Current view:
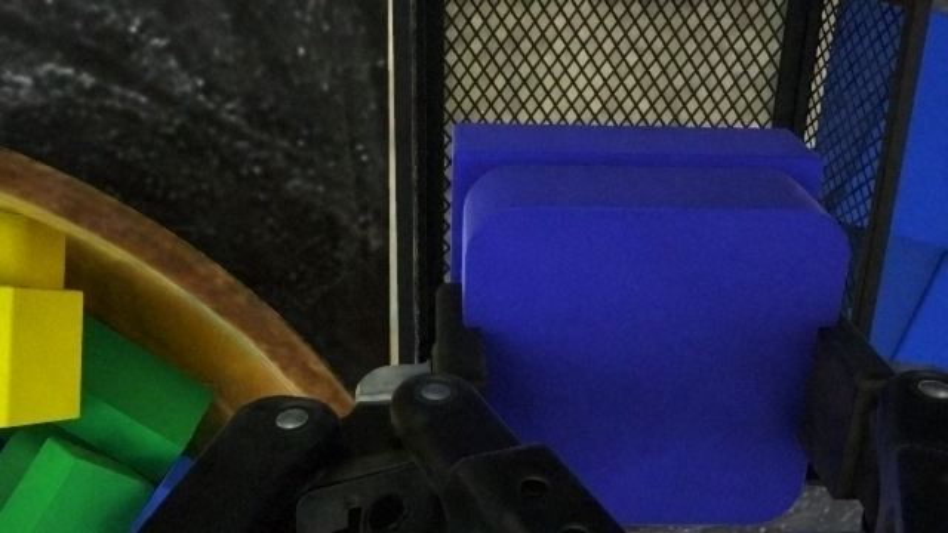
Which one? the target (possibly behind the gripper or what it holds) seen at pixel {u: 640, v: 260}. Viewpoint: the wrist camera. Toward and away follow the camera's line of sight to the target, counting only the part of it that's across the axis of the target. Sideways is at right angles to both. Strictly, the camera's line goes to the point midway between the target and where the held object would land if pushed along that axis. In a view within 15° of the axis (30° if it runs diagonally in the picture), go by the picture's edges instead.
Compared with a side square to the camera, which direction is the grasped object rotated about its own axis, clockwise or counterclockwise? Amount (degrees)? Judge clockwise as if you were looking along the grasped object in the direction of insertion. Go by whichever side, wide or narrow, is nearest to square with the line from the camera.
clockwise, 23°
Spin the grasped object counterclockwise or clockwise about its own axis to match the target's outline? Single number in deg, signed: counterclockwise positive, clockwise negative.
1
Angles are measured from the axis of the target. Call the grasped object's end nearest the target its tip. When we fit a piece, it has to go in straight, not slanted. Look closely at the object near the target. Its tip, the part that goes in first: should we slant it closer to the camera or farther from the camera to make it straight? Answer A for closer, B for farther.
B
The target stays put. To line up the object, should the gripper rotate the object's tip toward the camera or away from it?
Rotate the tip 3° away from the camera.
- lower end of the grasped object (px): (608, 279)
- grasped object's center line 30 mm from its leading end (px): (635, 353)
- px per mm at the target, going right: 4.9
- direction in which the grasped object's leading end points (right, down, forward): [-0.03, -0.41, 0.91]
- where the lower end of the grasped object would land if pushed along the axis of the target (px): (605, 270)
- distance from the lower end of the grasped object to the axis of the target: 7 mm
